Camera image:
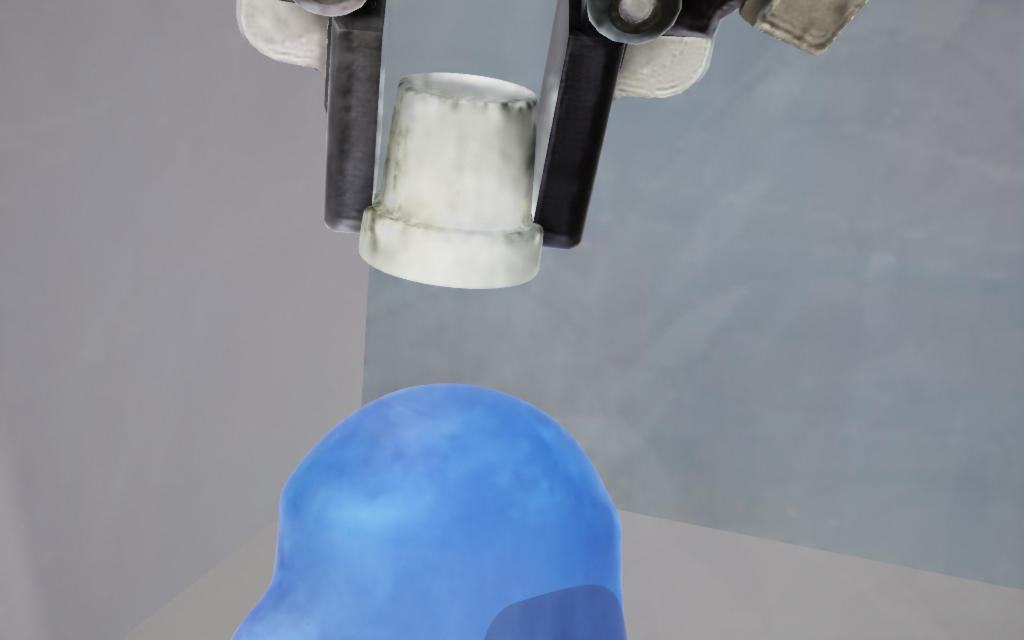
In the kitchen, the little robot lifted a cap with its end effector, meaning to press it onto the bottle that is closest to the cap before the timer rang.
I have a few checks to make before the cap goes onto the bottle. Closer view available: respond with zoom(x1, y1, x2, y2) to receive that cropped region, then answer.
zoom(70, 0, 660, 590)
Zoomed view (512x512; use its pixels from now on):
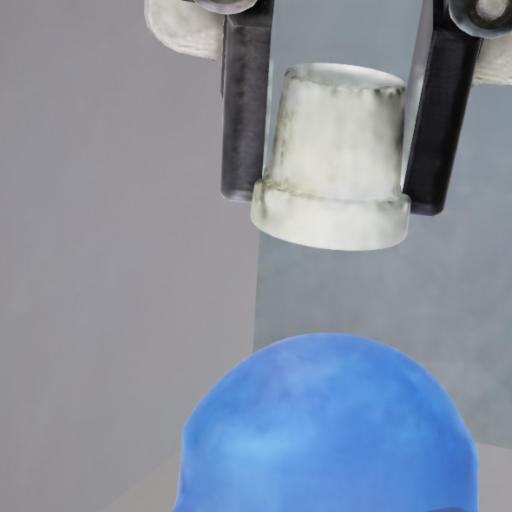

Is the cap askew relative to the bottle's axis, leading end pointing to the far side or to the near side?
far side

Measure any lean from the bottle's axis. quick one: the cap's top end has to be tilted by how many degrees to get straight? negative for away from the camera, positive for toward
-2.0°

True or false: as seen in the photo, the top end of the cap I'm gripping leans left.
False

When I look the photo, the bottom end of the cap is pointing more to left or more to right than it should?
left

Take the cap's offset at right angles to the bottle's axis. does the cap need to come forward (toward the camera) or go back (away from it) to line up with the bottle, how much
back, 7.1 mm

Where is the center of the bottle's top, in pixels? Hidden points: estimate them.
(326, 340)

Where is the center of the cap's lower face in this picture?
(328, 226)

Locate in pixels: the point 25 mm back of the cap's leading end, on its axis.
(346, 74)

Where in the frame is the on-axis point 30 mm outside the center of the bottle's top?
(336, 168)

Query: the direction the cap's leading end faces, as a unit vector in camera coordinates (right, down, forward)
[-0.12, 0.94, 0.31]

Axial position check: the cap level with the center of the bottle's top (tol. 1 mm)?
no

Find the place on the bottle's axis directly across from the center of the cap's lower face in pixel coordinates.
(334, 216)

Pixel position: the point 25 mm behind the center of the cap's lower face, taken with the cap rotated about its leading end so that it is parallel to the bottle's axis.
(337, 73)

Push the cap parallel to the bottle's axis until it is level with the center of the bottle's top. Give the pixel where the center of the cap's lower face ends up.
(321, 354)
